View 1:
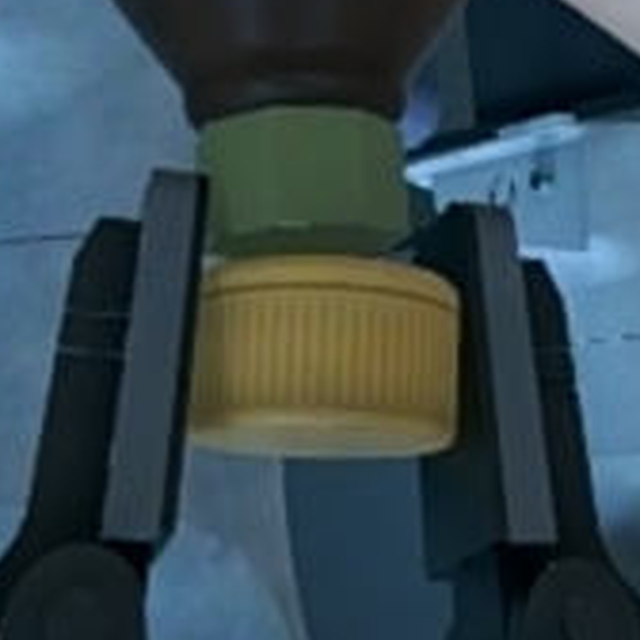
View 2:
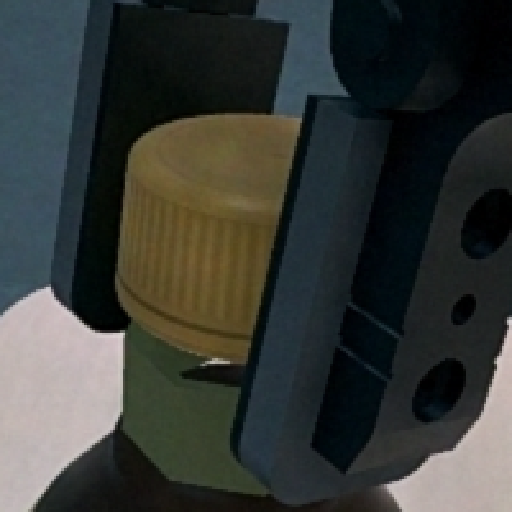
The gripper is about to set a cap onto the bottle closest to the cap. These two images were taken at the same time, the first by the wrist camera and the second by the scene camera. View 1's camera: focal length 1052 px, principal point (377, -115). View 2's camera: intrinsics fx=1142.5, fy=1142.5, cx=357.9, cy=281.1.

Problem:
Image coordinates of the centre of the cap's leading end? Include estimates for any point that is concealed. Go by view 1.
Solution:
(323, 288)
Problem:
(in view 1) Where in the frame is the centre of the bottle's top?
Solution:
(300, 244)
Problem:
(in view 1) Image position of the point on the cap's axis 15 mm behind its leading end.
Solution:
(316, 430)
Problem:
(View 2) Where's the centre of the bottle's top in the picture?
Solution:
(243, 327)
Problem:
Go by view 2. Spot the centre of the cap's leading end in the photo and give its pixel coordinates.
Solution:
(265, 298)
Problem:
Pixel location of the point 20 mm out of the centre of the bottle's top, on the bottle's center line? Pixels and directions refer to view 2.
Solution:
(257, 167)
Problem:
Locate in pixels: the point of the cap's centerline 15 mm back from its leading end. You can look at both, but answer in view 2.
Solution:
(277, 168)
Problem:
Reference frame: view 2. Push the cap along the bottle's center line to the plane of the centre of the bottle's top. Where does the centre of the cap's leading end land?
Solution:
(261, 336)
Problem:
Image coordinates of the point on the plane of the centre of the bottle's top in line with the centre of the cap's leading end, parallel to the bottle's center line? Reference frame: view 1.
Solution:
(321, 243)
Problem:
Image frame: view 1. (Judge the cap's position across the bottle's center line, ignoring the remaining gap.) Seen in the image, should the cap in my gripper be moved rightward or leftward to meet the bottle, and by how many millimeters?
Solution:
Leftward, 2.5 mm
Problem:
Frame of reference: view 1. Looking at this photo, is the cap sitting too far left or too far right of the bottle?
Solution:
It's sitting too far right.
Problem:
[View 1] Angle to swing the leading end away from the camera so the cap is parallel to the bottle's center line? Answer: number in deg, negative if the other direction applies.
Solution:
-5
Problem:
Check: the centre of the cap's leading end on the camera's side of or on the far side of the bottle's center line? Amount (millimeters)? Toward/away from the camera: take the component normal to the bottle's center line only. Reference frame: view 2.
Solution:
Camera's side, 1.5 mm
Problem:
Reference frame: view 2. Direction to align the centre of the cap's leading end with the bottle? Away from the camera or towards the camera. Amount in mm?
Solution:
Away, 1.5 mm
